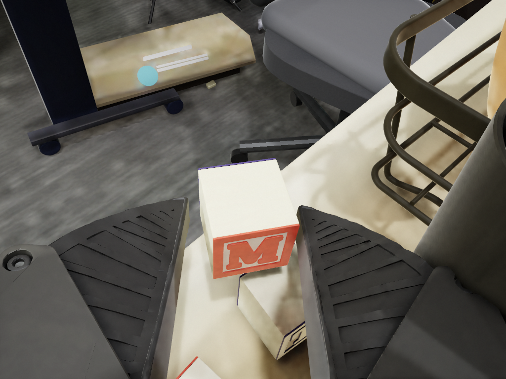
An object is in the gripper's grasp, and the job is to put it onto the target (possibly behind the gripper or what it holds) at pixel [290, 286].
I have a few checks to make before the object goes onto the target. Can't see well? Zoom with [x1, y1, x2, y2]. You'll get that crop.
[70, 69, 380, 379]
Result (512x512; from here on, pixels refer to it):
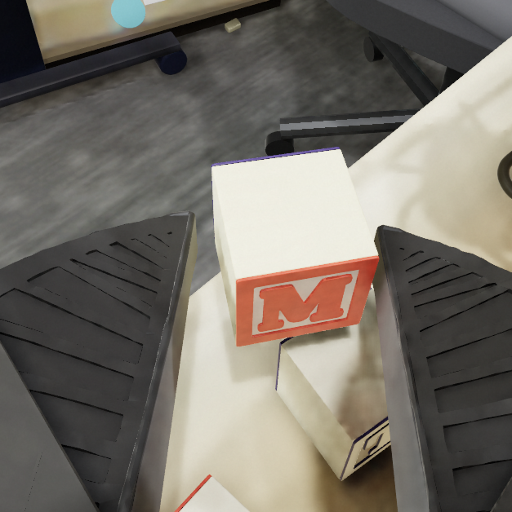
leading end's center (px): (284,279)
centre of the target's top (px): (363,358)
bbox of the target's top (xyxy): [278, 285, 449, 444]
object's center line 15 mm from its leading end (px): (288,245)
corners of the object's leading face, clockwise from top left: (214,238), (326,220), (359,324), (236,347)
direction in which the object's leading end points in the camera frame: [-0.08, 0.60, 0.80]

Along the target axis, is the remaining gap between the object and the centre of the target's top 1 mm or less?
no
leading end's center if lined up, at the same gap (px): (370,336)
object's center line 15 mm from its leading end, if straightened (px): (287,244)
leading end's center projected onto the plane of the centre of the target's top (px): (282,304)

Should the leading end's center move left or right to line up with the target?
right

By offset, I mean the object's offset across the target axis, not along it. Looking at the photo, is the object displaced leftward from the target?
Yes

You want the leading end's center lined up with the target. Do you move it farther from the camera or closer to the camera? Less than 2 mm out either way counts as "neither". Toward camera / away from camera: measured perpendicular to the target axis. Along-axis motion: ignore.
closer

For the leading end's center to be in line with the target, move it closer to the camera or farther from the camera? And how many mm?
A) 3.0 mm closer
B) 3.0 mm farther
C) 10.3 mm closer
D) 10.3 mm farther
C

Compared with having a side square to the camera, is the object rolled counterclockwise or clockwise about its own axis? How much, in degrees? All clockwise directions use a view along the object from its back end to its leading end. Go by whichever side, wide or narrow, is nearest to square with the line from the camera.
18° counterclockwise

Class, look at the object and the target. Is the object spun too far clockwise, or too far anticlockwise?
clockwise

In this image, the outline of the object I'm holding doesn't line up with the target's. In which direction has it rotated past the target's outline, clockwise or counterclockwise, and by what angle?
Clockwise, 22°.

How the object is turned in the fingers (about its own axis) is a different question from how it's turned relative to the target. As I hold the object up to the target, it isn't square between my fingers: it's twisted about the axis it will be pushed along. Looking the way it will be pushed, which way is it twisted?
Counterclockwise

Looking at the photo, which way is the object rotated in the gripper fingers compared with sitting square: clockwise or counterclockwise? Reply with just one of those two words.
counterclockwise

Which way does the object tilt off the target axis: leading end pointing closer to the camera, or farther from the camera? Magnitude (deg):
1° farther
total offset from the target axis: 24.6 mm
